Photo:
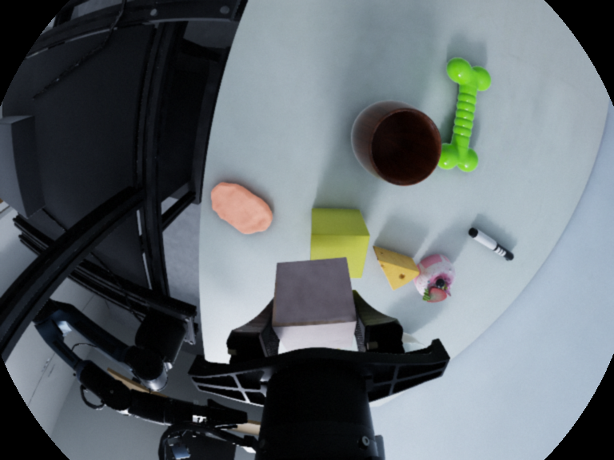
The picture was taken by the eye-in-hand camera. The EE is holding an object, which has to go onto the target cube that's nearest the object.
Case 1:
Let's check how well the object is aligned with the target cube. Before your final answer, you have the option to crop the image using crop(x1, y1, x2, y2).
crop(220, 190, 410, 380)
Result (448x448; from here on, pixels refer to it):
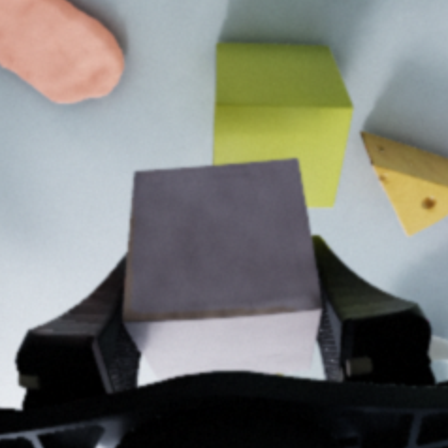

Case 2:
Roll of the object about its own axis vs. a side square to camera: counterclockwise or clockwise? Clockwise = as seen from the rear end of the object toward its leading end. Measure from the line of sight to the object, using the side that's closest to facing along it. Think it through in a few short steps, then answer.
Across its leading end, its midline runs from (148, 216) to (296, 205)
Square to the camera, that would run from (148, 214) to (296, 207)
So it's rolled about 3° counterclockwise
So: counterclockwise

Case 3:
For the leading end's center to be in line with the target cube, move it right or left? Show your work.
Leading end at (222, 211), target cube at (279, 161)
Gap along the axis ≈ 33.0 mm
Pushed straight on, it lands at (221, 161)
Its miss has a component of 57.9 px left
Scale that way ≈ 2.23 px/mm
Offset = 57.9 / 2.23 = 26.0 mm
So: right

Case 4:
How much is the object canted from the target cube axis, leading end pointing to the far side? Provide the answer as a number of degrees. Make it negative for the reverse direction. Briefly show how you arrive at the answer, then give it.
If it were straight, the object would be seen about 44° from end-on
It's seen about 55° from end-on
Its rear end leans 55 - 44 = 11° to the far side, so its leading end points to the near side
So: -11

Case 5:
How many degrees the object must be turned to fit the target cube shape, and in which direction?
7° clockwise

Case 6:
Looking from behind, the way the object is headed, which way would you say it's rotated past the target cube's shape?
Counterclockwise.

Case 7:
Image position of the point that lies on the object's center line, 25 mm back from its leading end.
(224, 265)

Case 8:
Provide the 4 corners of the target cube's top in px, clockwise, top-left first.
(214, 103), (355, 106), (334, 209), (211, 208)

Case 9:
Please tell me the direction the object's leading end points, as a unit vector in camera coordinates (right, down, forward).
[-0.02, -0.67, 0.74]

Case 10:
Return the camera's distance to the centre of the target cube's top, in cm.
24.3 cm

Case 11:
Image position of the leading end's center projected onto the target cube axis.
(287, 211)

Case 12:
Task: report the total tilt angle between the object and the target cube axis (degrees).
11
